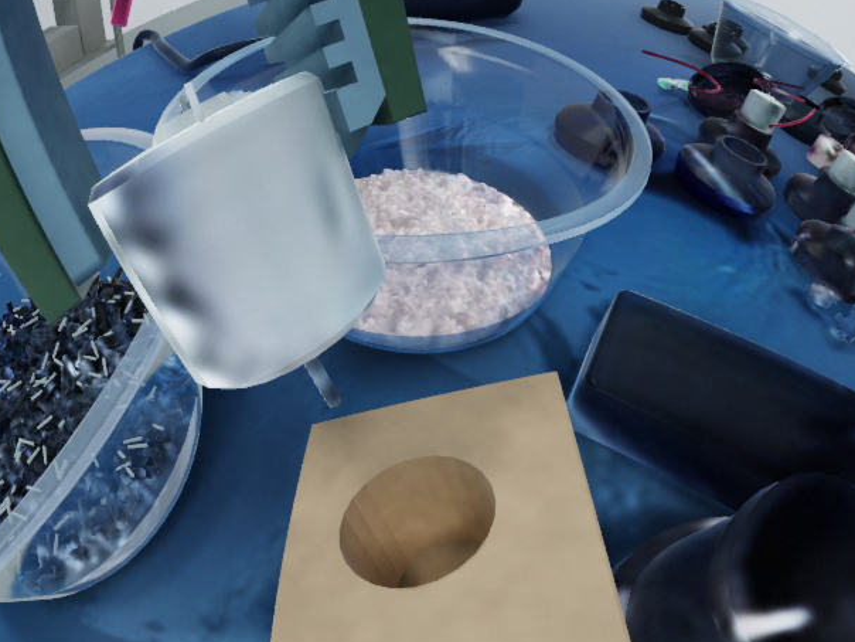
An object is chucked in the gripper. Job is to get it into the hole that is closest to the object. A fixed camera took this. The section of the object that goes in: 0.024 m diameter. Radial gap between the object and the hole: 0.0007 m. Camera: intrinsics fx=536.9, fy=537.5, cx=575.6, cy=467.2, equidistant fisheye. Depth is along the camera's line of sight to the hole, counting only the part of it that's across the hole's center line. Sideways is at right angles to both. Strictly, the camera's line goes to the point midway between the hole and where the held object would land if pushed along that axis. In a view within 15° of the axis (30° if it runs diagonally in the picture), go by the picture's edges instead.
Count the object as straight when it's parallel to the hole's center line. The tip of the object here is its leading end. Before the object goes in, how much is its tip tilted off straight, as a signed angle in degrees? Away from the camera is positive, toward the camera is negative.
+2°
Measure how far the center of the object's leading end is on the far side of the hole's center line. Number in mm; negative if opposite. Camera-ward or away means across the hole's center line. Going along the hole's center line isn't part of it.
0
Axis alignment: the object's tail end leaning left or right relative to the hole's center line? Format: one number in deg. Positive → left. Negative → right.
4
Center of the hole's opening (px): [414, 516]
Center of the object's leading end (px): [334, 402]
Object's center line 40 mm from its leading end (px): [181, 86]
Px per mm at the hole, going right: 6.5
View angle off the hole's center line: 43 deg
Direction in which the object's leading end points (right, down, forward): [0.13, 0.63, 0.77]
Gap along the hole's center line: 24 mm
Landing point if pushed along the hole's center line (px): [398, 525]
